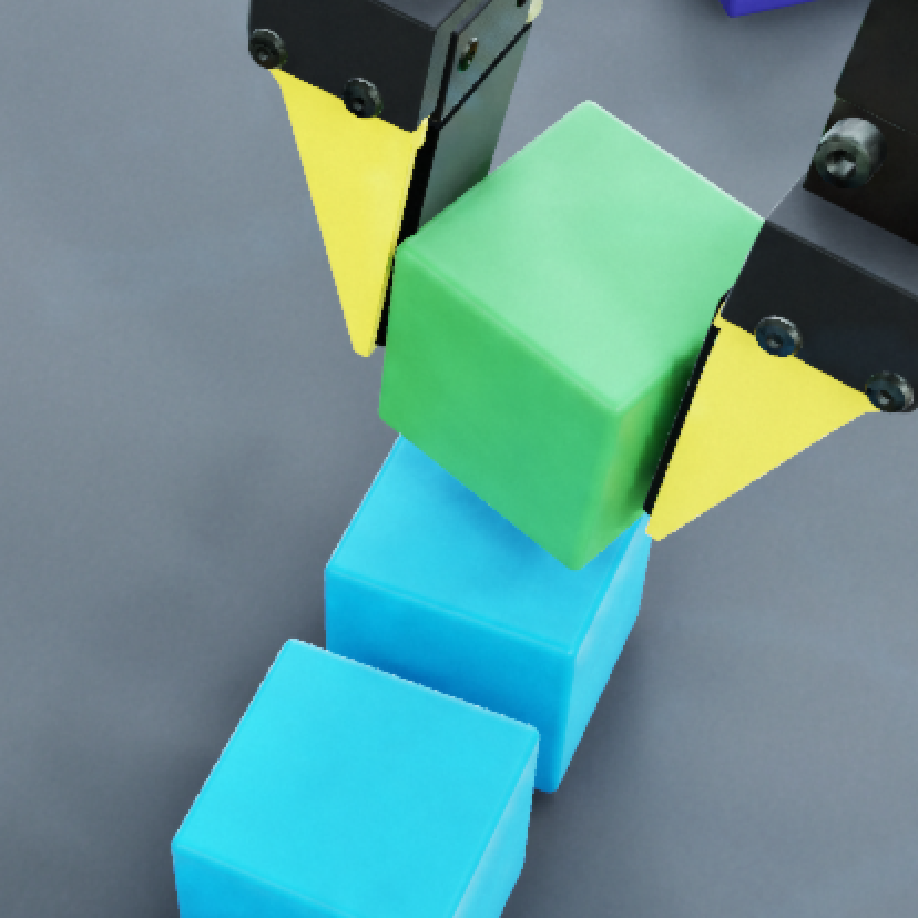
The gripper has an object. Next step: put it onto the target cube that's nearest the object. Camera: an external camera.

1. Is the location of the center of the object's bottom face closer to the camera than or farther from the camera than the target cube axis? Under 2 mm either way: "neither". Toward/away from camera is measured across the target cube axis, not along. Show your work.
Lower end at (562, 420), target cube at (495, 515)
Gap along the axis ≈ 8.1 mm
Pushed straight on, it lands at (557, 465)
Its miss has a component of 54.5 px farther from the camera
Scale that way ≈ 6.77 px/mm
Offset = 54.5 / 6.77 = 8.1 mm
=> Farther
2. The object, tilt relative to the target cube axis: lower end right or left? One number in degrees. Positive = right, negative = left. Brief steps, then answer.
Lower end at (562, 420)
20 mm back along its center line: (588, 307)
If it were straight, that would be at (576, 296)
The difference has a component of 12.3 px right
At about 9.69 px/mm, that's 12.3 / 9.69 = 1.3 mm
Its tail end leans asin(1.3 / 20) = 4° that way, so its lower end points left
=> -4
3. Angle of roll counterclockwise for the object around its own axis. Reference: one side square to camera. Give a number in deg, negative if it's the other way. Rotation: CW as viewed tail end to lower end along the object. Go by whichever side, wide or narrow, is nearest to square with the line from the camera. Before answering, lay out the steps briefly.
Across its lower end, its midline runs from (464, 344) to (665, 499)
Square to the camera, that would run from (431, 393) to (696, 447)
So it's rolled about 31° clockwise
=> -31
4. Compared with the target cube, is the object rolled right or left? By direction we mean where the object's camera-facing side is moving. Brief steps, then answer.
Across its lower end, its midline runs from (464, 344) to (665, 499)
Matched to the target cube, that would run from (438, 374) to (690, 467)
So it's rolled about 20° left
=> Left
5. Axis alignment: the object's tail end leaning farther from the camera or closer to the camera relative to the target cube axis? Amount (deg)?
Closer, 4 degrees
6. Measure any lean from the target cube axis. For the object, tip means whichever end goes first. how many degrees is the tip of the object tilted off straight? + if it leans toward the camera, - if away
-4°
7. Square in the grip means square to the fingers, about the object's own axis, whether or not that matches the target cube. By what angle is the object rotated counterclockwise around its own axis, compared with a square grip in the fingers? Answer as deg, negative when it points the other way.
-12
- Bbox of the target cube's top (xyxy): [319, 384, 668, 658]
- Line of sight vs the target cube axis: 38 degrees
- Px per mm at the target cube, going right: 8.9
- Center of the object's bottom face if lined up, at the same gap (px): (499, 470)
